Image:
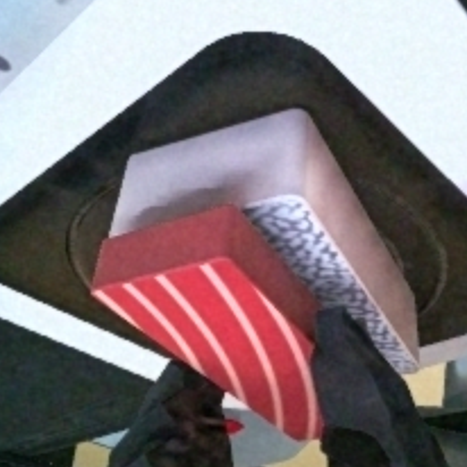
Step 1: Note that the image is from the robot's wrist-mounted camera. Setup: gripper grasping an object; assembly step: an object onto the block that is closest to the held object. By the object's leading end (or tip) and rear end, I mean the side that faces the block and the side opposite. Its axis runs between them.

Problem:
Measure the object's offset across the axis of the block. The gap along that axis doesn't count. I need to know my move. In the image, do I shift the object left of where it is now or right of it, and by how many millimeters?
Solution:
Right of it, 2.4 mm
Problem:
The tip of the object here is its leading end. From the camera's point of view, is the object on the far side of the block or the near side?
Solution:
The near side
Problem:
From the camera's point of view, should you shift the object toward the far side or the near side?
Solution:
The far side
